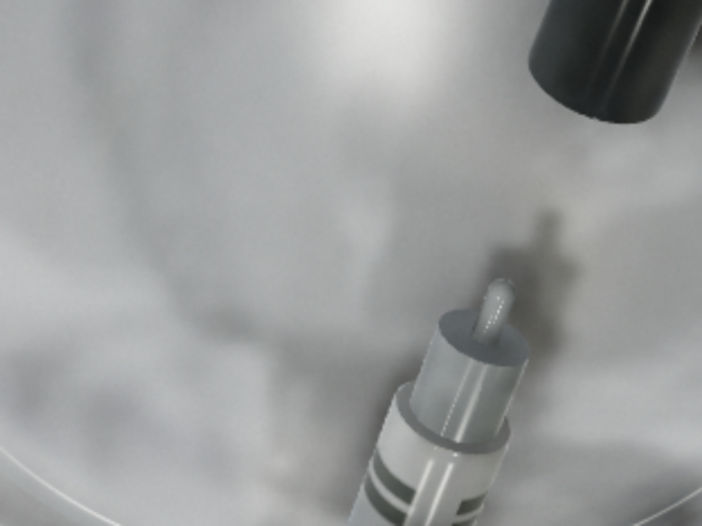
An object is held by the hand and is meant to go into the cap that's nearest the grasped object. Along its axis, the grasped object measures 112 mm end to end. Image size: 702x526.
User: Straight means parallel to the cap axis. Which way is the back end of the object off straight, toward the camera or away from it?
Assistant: Toward the camera, by 15°.

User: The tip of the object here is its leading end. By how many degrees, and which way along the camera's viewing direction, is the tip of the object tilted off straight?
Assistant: 15° away from the camera

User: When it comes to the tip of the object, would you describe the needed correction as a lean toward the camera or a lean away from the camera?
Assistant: Toward

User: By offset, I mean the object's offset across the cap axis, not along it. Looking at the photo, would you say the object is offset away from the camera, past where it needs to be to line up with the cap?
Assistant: No

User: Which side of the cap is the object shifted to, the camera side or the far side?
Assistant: The camera side, 5.8 mm.
